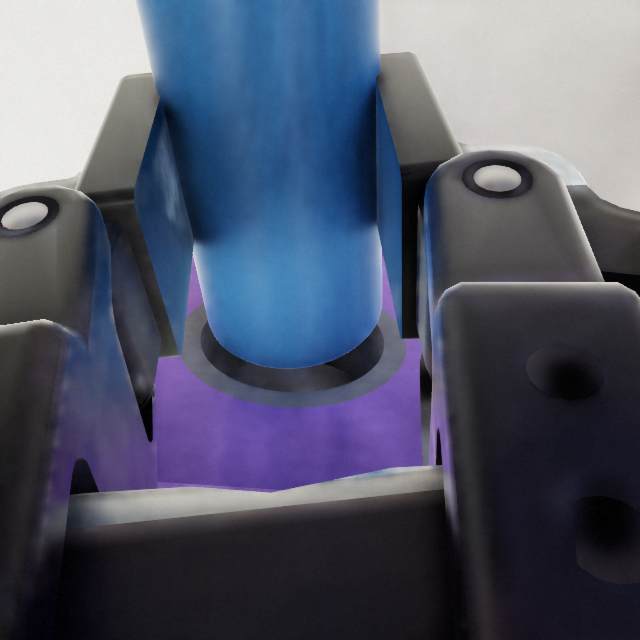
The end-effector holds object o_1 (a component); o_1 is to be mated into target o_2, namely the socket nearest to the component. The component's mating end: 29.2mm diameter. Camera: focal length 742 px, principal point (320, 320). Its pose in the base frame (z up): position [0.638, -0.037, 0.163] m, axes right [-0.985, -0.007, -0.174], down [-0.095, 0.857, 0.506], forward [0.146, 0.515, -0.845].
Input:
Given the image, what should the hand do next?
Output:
Tilt the component's back end 6.6° right and 11.9° to the far side, pivoting on its leading end. Then push it straight in.

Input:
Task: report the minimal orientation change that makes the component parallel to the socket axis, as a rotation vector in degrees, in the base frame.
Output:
[13, -1, -4]

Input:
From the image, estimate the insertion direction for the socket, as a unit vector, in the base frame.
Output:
[0.05, 1.00, 0.00]

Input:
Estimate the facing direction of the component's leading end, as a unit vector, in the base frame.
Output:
[-0.03, 0.97, -0.22]

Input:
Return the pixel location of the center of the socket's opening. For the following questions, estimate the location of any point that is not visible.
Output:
(292, 336)

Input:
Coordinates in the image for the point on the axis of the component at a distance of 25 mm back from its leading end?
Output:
(280, 180)

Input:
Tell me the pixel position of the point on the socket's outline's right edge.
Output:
(384, 340)

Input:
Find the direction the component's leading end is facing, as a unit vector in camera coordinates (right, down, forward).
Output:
[0.06, 0.73, 0.68]

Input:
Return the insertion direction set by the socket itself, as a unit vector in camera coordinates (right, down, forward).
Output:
[-0.05, 0.85, 0.52]

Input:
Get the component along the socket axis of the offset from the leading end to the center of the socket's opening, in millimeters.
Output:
5.9

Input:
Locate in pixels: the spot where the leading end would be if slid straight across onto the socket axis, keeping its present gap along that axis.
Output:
(294, 307)

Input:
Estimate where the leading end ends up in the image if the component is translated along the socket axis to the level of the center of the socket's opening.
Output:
(294, 337)
